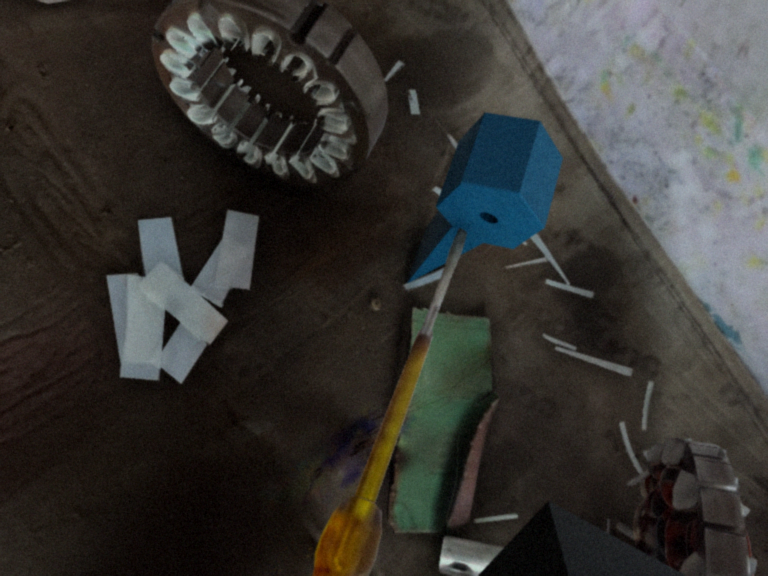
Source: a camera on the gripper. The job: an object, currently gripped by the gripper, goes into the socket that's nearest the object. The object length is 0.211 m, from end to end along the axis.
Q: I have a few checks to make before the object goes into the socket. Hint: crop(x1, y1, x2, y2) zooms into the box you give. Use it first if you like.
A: crop(430, 190, 530, 290)
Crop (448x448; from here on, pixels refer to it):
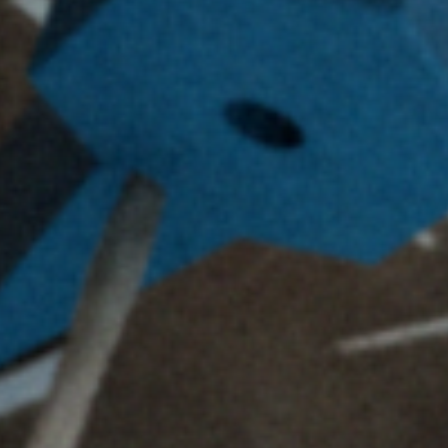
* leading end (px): (149, 179)
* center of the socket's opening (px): (262, 125)
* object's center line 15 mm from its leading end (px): (100, 311)
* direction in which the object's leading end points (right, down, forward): [0.34, -0.79, 0.51]
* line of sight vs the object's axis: 52 degrees
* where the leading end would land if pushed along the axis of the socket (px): (158, 153)
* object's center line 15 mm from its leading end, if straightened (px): (102, 322)

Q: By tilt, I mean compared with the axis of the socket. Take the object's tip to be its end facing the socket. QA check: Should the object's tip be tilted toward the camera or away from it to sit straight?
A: The tip should be tilted 5° toward the camera.

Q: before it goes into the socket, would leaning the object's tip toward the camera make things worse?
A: no

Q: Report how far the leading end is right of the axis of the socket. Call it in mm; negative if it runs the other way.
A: -7.8

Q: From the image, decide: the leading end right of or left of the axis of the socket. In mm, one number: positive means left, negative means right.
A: 7.8

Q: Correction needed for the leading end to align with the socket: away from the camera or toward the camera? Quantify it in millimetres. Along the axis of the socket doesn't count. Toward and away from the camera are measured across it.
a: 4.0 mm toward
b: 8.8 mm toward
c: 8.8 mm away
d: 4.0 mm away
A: b

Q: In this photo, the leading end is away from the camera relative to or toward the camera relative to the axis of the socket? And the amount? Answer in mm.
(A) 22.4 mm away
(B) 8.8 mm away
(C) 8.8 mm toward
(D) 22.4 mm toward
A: B
